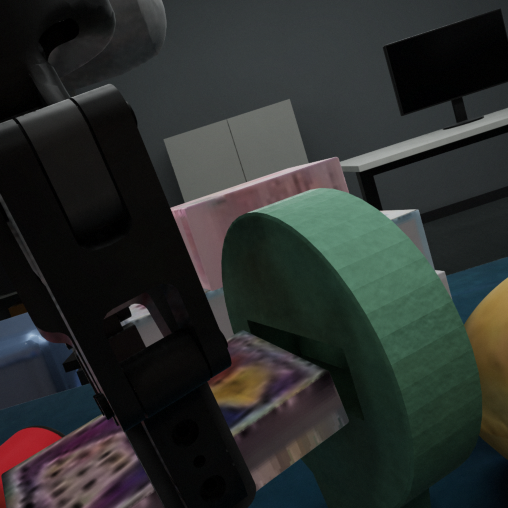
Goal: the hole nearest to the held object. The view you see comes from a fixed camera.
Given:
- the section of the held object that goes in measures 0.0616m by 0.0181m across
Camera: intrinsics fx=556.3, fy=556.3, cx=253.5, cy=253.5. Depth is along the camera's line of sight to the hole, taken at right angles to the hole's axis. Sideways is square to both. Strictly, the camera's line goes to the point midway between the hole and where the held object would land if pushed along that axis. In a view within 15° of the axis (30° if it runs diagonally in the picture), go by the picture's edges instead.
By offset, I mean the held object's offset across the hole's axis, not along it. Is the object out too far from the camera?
No
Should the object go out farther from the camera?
Yes
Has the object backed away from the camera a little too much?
No
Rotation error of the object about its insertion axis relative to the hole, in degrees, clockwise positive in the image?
+3
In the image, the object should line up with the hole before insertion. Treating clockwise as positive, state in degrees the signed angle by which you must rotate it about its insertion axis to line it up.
-3°
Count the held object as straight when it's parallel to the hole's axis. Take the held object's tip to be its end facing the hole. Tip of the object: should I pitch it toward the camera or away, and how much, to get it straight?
Away, 3°
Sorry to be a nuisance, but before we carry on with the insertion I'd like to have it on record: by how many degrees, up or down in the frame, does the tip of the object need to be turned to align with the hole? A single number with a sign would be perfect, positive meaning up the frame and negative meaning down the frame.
-6°
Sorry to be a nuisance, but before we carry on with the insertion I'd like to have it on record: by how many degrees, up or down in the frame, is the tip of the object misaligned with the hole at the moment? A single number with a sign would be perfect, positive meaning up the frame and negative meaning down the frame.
+6°
